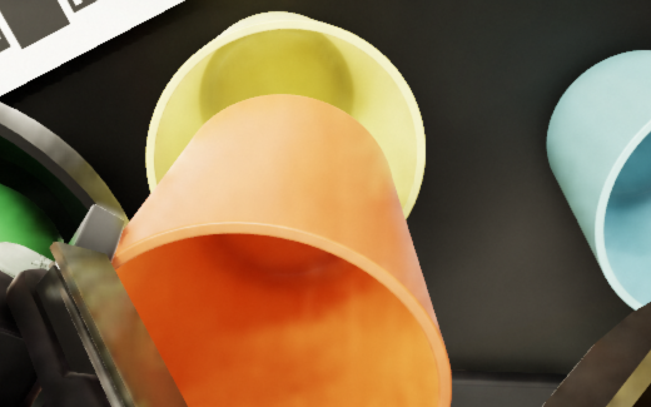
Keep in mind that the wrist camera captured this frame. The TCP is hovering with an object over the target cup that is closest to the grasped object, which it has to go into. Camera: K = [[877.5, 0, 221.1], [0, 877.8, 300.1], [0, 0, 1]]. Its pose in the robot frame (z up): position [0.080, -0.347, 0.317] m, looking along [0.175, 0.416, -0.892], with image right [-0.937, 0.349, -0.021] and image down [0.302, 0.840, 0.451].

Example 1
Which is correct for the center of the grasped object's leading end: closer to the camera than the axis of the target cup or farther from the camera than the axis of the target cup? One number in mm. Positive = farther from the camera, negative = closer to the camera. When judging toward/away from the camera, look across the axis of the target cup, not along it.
+4

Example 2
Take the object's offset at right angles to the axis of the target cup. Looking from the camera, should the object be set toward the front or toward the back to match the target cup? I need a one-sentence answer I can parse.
It should be set toward the front.

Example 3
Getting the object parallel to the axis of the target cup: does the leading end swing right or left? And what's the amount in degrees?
left, 9°

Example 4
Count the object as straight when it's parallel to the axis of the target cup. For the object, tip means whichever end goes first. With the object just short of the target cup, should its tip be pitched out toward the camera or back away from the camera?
Back away from the camera

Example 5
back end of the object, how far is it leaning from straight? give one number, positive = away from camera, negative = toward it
+8°

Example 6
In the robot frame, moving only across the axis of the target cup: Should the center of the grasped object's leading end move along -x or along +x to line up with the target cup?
-x

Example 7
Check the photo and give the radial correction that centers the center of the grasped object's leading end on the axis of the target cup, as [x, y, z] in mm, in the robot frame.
[-2.1, -4.1, 0.0]

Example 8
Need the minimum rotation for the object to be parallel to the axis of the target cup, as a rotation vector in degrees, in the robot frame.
[6, -10, 0]

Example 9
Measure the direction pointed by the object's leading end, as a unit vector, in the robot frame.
[-0.17, -0.11, -0.98]

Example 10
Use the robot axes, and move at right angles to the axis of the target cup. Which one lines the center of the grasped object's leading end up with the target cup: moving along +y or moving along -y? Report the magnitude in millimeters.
-y, 4 mm
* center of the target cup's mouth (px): x=285, y=163
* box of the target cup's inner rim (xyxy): [154, 29, 416, 282]
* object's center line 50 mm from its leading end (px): x=264, y=301
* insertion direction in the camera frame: [0.02, -0.45, 0.89]
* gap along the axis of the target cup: 11 mm
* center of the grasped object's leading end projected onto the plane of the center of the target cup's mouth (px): x=282, y=179
